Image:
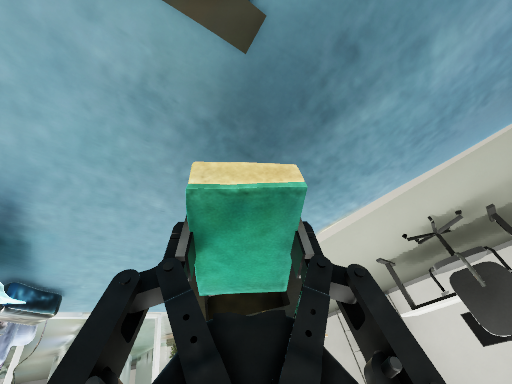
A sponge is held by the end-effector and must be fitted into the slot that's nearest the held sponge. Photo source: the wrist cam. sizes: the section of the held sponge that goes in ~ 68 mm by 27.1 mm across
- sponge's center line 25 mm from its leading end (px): [243, 259]
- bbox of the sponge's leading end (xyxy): [198, 264, 286, 297]

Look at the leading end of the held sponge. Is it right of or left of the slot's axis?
left

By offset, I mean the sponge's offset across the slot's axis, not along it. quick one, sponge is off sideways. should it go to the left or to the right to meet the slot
to the right

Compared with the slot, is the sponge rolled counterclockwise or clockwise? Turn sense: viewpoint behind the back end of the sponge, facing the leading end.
clockwise

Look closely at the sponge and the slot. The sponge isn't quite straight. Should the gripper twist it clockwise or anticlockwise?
anticlockwise
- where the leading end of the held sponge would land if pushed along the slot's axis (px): [242, 285]
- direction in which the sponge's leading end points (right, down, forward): [-0.05, 0.82, 0.57]

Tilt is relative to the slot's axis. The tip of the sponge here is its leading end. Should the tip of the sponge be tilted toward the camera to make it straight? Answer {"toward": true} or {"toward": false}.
{"toward": false}

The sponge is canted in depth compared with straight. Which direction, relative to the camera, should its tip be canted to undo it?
Away from the camera
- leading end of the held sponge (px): [242, 279]

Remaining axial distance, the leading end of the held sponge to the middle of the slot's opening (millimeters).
Can't tell exactly from this far: about 0 to 20 mm. A closer look would settle it.

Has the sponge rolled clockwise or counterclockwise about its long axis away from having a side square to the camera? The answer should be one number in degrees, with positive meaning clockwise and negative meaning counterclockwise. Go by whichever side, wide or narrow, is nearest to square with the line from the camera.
-4
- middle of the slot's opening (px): [246, 296]

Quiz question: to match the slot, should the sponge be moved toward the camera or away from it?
Toward it

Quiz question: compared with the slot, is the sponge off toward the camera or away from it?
Away from it
